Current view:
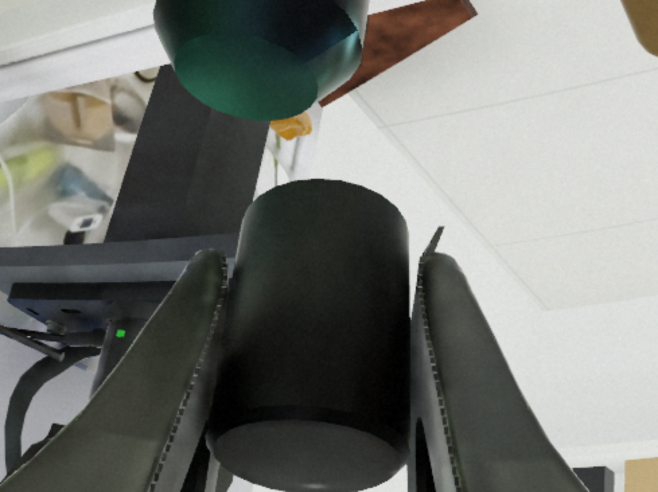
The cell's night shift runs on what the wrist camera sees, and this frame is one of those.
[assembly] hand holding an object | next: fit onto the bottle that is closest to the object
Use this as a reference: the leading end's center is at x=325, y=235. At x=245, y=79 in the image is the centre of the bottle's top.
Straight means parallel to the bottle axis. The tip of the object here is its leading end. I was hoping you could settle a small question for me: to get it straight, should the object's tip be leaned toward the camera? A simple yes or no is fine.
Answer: Yes
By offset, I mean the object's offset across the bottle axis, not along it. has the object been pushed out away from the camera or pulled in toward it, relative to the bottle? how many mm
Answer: pushed out away from the camera, 7.4 mm
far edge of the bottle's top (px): x=240, y=120
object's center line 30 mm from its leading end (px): x=307, y=449
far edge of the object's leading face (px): x=312, y=283
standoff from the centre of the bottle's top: 15.9 mm
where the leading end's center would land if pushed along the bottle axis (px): x=342, y=131
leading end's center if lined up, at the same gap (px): x=217, y=186
